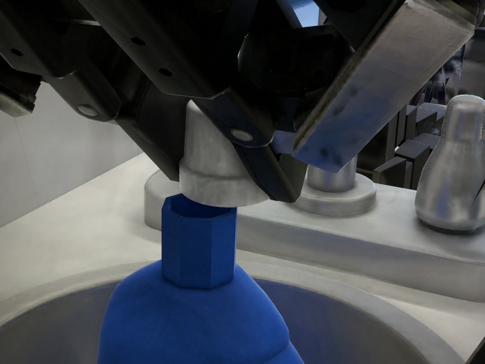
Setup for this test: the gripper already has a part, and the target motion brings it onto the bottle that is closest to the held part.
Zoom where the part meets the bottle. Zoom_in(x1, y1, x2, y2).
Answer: zoom_in(120, 70, 330, 280)
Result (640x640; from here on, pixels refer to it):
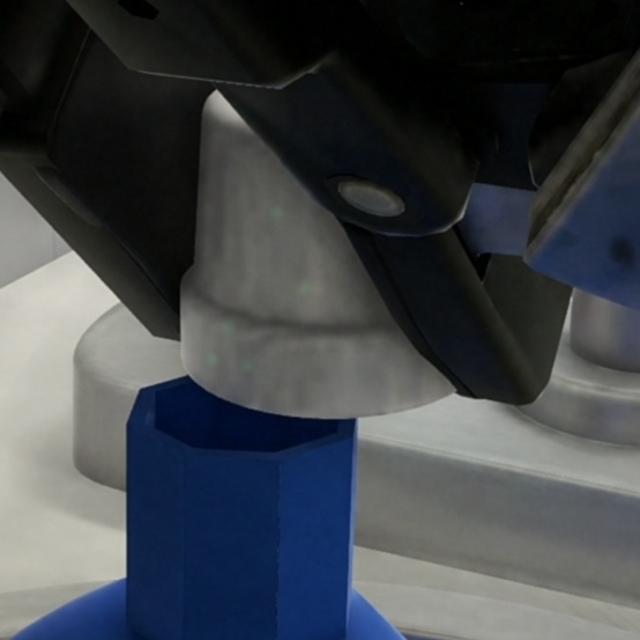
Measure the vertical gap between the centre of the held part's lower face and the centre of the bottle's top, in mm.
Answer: 3.4 mm
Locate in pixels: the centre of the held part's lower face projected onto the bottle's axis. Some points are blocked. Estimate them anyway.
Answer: (245, 373)
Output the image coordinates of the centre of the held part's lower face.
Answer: (330, 358)
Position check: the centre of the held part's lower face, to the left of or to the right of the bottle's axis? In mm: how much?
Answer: Right, 7.2 mm
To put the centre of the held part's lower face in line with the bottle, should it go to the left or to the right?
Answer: Left
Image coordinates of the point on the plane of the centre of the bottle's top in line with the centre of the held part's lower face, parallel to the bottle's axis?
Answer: (329, 395)
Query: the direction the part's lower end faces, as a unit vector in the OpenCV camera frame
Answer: [-0.02, 0.92, 0.39]
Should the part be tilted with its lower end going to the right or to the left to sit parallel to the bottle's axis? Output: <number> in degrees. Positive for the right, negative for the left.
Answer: -1
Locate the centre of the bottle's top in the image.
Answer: (244, 411)
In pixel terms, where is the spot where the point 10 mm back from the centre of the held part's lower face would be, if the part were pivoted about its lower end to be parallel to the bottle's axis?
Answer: (333, 246)
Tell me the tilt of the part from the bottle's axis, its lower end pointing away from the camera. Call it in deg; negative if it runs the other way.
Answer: 1
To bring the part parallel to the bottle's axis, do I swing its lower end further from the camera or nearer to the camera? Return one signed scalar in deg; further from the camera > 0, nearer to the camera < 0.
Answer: -1
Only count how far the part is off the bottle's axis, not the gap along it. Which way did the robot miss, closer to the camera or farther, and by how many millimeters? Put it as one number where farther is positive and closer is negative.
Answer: +3.8 mm
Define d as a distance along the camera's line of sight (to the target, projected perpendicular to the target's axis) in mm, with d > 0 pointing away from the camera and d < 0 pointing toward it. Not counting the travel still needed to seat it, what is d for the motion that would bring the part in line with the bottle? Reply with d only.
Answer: -3.8
